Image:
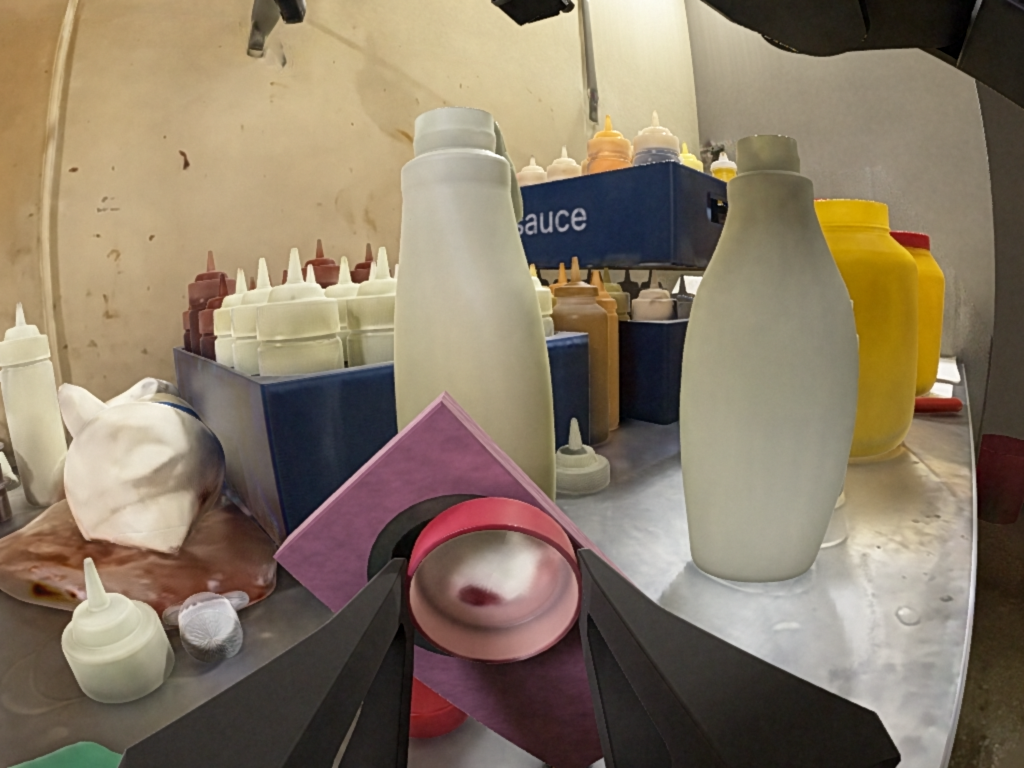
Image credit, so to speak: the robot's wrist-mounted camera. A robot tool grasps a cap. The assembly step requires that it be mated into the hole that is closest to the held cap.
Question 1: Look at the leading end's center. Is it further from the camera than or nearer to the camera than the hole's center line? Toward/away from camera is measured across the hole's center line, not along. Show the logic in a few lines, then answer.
Leading end at (492, 564), hole at (465, 584)
Gap along the axis ≈ 3.4 mm
Pushed straight in, it lands at (492, 557)
Its miss has a component of 27.6 px nearer to the camera
Scale that way ≈ 3.43 px/mm
Offset = 27.6 / 3.43 = 8.0 mm
Final answer: nearer

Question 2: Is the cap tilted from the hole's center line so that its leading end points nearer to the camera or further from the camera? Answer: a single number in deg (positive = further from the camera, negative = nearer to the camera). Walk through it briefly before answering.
If it were straight, the cap would be seen about 31° from end-on
It's seen about 34° from end-on
Its back end leans 34 - 31 = 3° further from the camera, so its leading end points nearer to the camera
Final answer: -3

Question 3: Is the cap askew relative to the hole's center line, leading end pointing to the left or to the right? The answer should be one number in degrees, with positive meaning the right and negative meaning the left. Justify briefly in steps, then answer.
Leading end at (492, 564)
10 mm back along its center line: (493, 590)
If it were straight, that would be at (493, 587)
The difference has a component of 0.6 px to the right
At about 4.61 px/mm, that's 0.6 / 4.61 = 0.1 mm
Its back end leans asin(0.1 / 10) = 1° that way, so its leading end points to the left
Final answer: -1
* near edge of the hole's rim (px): (466, 512)
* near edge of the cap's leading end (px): (495, 494)
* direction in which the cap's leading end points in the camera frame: [-0.05, -0.24, 0.97]
